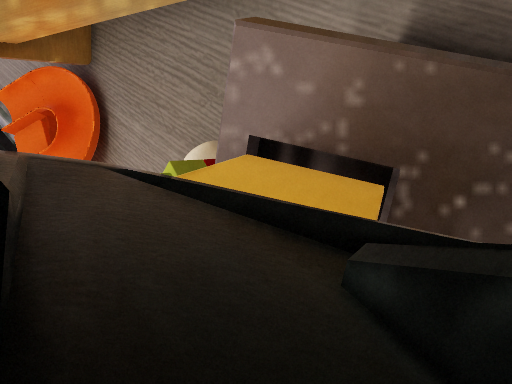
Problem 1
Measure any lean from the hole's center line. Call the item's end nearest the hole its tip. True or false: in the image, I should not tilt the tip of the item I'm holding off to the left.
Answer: False
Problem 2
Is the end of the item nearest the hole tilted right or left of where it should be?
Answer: right
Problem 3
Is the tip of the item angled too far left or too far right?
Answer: Too far right
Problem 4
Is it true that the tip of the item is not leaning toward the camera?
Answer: Yes
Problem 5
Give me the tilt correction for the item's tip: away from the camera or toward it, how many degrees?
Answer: Toward the camera, 9°
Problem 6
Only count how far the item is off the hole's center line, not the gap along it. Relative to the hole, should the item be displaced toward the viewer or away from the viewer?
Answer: Toward the viewer
